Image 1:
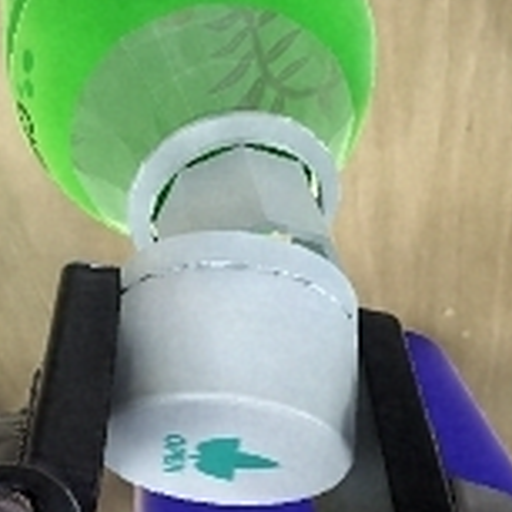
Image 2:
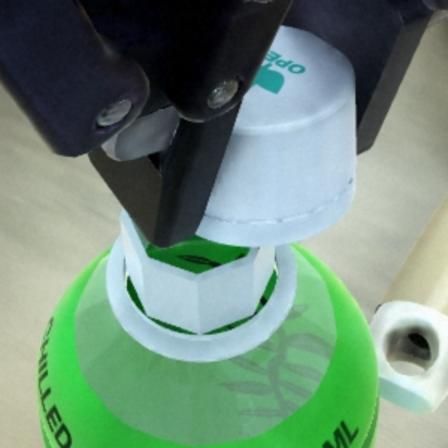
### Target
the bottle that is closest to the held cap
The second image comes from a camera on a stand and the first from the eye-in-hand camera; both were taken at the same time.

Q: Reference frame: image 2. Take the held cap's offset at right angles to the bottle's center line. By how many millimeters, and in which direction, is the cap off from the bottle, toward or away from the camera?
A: 1.7 mm toward the camera
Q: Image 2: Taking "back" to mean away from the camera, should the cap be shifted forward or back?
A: back
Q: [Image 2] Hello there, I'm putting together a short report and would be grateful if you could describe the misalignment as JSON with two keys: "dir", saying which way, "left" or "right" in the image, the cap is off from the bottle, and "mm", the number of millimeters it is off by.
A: {"dir": "right", "mm": 9.5}
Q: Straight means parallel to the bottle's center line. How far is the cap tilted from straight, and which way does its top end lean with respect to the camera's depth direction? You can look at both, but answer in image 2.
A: 21 degrees, top end away from the camera
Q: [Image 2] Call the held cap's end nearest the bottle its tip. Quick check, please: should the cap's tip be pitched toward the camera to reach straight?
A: No
